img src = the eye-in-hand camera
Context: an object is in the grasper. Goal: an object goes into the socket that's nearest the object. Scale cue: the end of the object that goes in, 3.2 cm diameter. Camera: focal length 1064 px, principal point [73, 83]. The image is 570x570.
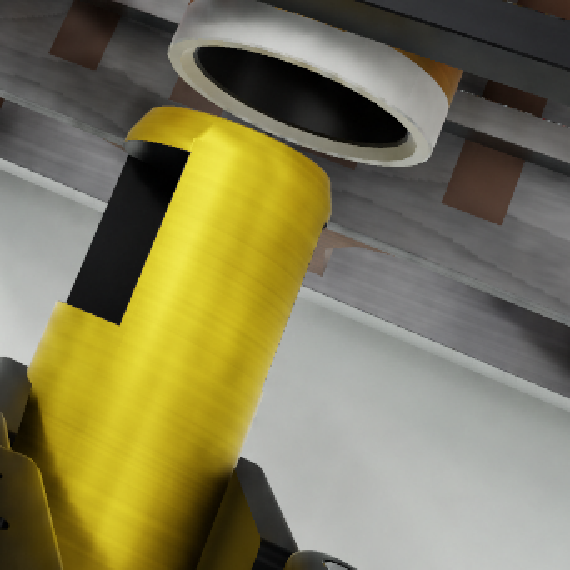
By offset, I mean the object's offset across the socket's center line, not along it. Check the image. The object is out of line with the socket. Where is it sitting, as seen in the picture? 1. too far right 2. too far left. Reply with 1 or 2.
2
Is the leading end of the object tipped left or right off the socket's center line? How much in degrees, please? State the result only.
Left, 1 deg
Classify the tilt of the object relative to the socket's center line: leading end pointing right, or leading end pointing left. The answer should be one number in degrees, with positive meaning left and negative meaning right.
+1
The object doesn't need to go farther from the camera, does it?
No, it doesn't.
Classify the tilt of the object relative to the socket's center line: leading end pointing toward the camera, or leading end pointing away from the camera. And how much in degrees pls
0 deg
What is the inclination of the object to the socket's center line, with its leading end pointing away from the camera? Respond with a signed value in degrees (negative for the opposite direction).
0
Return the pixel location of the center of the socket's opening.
[294, 103]
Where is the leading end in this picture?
[238, 146]
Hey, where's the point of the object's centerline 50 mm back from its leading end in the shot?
[108, 469]
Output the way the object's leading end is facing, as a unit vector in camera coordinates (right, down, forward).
[0.40, -0.89, 0.21]
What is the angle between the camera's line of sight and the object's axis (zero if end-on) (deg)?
78 deg
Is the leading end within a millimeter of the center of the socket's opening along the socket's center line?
No
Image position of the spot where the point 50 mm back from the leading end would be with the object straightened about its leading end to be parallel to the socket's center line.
[102, 466]
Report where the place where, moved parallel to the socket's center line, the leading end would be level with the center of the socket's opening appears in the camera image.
[260, 95]
